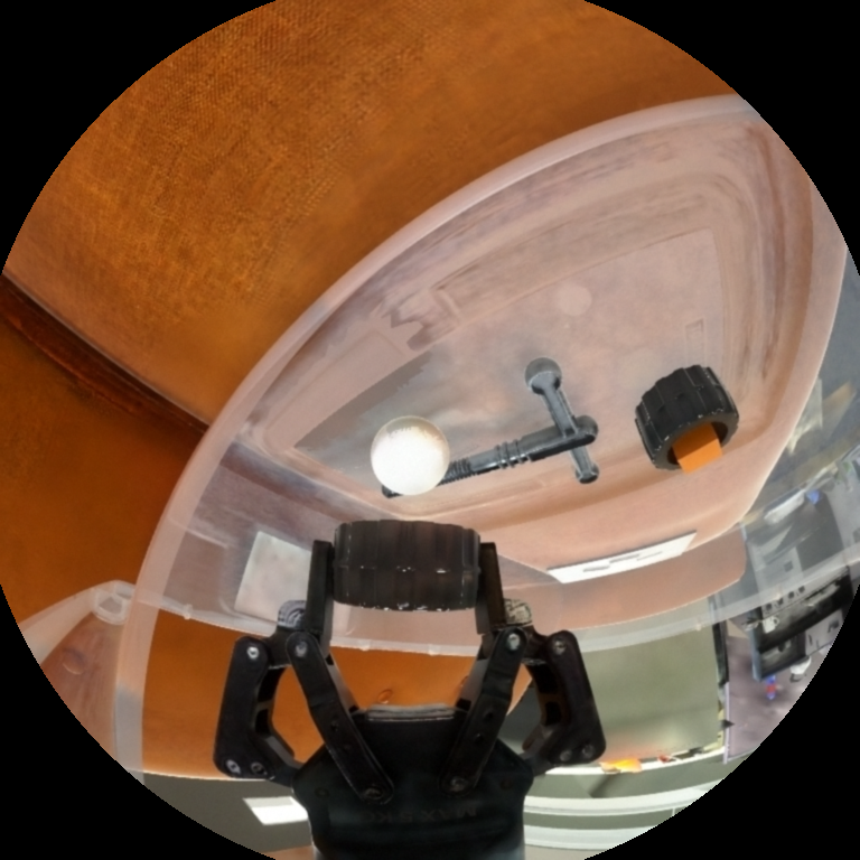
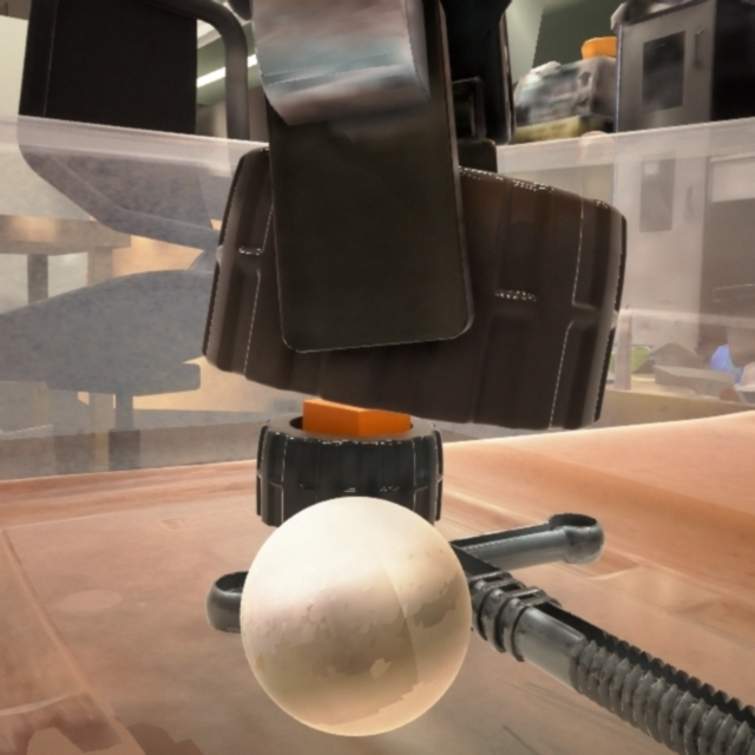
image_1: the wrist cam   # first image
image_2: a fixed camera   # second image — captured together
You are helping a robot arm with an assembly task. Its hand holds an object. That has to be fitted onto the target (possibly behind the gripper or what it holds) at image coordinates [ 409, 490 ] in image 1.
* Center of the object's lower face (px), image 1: [407, 534]
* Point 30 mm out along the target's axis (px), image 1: [407, 557]
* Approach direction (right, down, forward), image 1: [0.00, -0.79, 0.61]
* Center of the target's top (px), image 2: [358, 500]
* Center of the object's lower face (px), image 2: [398, 387]
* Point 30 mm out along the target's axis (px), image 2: [361, 310]
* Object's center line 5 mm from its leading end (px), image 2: [404, 356]
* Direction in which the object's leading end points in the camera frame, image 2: [-0.16, 0.98, 0.11]
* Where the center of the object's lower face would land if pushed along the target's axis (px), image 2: [396, 502]
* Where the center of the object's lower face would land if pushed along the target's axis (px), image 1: [408, 496]

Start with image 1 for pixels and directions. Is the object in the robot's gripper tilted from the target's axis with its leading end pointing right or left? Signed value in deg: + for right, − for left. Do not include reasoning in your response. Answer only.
1

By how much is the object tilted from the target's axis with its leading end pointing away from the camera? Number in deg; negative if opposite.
-9

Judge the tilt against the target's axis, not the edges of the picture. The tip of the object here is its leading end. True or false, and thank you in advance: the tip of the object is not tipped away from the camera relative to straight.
True

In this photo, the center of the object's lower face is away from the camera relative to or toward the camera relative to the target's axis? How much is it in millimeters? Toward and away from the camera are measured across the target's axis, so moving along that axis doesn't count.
Away, 6.1 mm

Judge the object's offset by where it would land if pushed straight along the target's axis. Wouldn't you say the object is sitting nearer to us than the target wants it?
No
